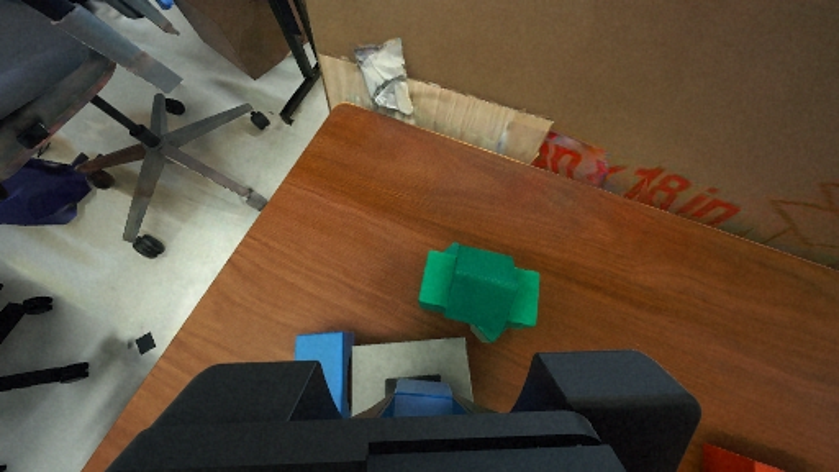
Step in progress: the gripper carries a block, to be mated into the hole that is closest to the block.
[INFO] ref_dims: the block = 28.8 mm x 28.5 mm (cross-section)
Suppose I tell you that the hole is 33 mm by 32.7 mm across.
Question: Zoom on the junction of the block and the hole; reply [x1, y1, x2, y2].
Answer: [340, 302, 510, 472]
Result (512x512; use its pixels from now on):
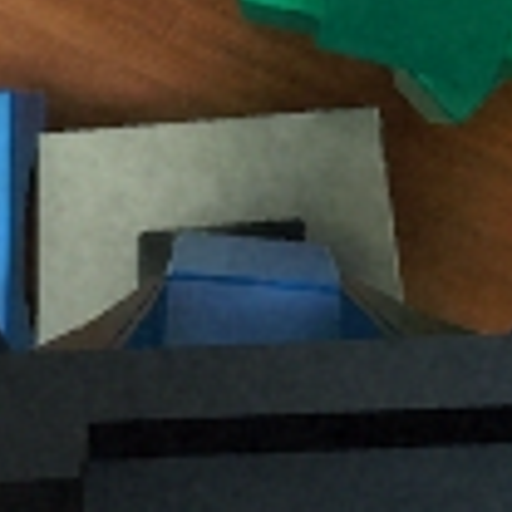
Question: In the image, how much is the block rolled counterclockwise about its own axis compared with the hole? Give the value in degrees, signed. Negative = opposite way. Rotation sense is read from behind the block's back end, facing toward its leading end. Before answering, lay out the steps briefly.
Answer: Across its leading end, its midline runs from (169, 314) to (324, 328)
Matched to the hole, that would run from (168, 328) to (324, 314)
So it's rolled about 9° clockwise
Answer: -9
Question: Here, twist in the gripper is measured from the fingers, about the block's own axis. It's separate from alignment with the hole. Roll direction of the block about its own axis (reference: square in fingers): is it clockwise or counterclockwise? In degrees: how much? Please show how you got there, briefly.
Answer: Across its leading end, its midline runs from (169, 314) to (324, 328)
Square in the fingers, that would run from (168, 324) to (324, 318)
So it's rolled about 6° clockwise
Answer: Clockwise, 6 deg
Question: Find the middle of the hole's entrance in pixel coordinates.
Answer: (226, 321)
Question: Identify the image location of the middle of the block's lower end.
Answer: (246, 321)
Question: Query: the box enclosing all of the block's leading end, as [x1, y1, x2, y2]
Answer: [161, 230, 328, 417]
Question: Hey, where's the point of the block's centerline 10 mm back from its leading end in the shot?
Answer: (247, 340)
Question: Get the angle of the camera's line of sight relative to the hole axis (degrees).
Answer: 12 deg
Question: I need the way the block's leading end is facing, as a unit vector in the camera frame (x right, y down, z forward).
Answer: [-0.01, 0.27, 0.96]
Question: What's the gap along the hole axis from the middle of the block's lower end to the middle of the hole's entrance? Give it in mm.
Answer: Hard to tell when looking along the axis: roughly 0 to 9 mm. A side view would help.
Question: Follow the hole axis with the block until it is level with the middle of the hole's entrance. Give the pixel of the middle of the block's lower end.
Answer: (247, 317)
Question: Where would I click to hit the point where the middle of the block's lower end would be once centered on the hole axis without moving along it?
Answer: (225, 325)
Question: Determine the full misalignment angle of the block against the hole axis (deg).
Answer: 5 deg
